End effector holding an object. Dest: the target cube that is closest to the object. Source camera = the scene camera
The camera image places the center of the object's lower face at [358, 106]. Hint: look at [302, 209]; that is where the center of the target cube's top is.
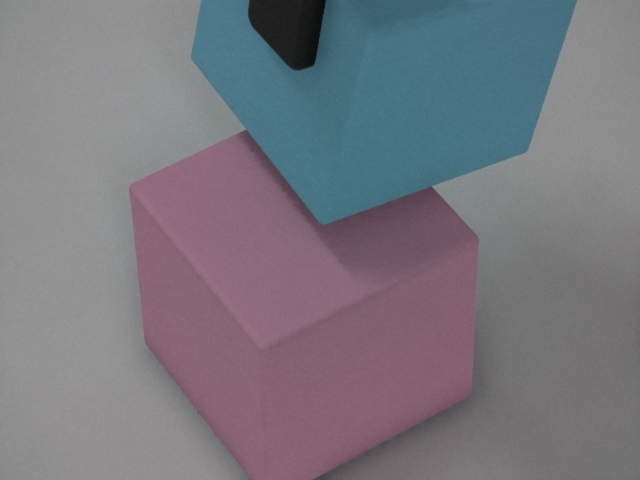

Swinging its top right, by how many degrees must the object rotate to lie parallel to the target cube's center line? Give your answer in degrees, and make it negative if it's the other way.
-11
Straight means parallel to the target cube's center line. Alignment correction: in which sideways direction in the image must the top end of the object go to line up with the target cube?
Left
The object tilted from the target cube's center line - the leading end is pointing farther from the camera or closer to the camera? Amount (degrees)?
1 deg closer
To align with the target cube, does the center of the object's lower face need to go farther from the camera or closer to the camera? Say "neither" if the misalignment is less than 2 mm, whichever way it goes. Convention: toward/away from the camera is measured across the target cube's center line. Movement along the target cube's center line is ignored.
Closer
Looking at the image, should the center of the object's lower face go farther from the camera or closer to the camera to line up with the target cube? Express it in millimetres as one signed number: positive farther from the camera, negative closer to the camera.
-23.8
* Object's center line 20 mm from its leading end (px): [373, 45]
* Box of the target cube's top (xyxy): [125, 81, 482, 349]
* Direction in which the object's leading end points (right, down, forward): [-0.17, 0.67, 0.72]
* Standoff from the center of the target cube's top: 10.3 mm
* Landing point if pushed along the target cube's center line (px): [358, 135]
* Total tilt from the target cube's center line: 11 deg
